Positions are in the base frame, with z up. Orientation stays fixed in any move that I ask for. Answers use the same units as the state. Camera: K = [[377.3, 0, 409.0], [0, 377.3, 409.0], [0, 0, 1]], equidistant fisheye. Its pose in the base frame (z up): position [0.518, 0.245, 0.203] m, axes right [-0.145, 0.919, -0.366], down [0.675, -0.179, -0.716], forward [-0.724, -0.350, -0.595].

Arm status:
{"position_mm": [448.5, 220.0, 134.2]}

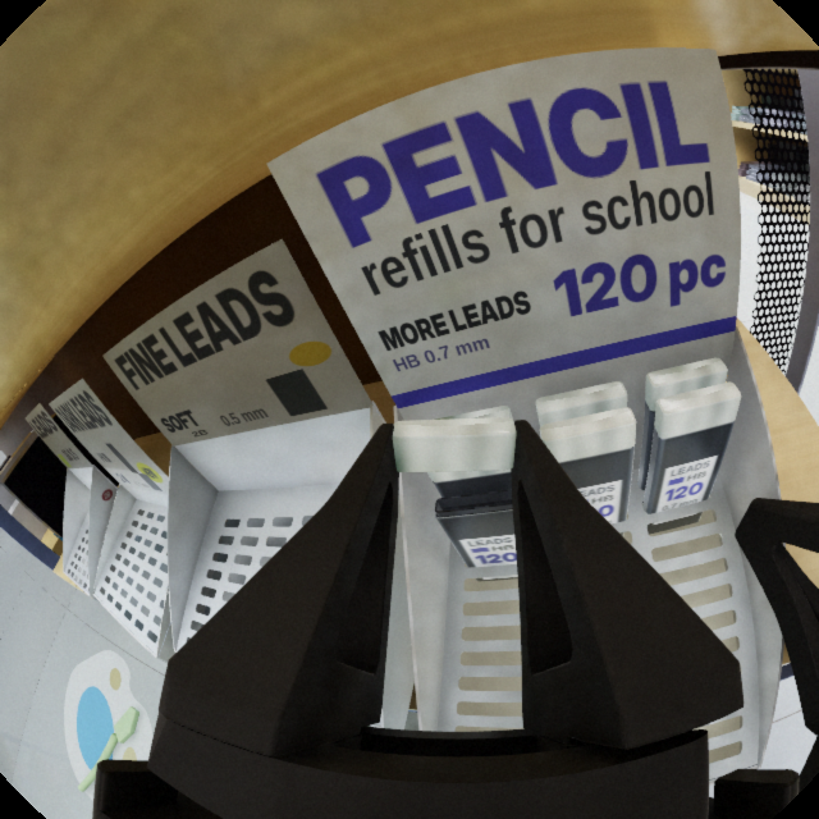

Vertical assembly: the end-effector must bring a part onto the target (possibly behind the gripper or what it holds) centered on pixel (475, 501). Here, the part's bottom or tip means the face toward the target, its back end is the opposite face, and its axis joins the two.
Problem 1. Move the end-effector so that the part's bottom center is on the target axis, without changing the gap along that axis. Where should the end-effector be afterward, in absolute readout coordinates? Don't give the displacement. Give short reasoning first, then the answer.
Now at [448.5, 220.0, 134.2]
Move by [-9.1, -2.5, 0.0]
x: 448.5 - 9.1 = 439.4
y: 220.0 - 2.5 = 217.5
z: 134.2 + 0.0 = 134.2
=> [439.4, 217.5, 134.2]

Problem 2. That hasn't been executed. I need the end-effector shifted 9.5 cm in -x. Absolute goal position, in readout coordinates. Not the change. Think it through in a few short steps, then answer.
Now at [448.5, 220.0, 134.2]
Move by [-95.0, 0.0, 0.0]
x: 448.5 - 95.0 = 353.5
y: 220.0 + 0.0 = 220.0
z: 134.2 + 0.0 = 134.2
=> [353.5, 220.0, 134.2]
